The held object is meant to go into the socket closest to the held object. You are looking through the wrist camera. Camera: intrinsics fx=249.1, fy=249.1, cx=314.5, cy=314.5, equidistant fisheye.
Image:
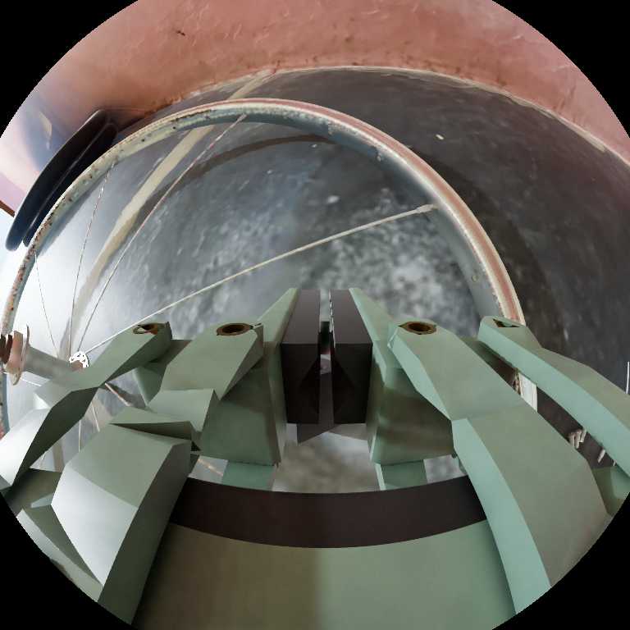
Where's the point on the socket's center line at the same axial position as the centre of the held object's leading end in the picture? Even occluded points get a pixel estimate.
(317, 350)
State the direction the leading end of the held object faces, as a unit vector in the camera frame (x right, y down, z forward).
[0.00, 1.00, -0.02]
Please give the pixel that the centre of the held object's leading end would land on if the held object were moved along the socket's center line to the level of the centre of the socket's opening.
(325, 372)
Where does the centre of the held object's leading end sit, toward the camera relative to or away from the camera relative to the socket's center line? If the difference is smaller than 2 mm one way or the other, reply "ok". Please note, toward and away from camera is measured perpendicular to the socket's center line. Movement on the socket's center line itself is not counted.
Toward
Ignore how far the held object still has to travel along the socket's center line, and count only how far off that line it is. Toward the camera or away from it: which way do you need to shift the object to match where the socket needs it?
Away
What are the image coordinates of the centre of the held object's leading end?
(325, 354)
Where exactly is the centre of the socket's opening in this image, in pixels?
(318, 367)
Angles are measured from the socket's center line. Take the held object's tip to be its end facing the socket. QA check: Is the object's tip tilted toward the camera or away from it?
The tip is tilted 7° toward the camera.
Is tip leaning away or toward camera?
toward
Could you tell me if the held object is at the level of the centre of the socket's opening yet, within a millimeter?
No
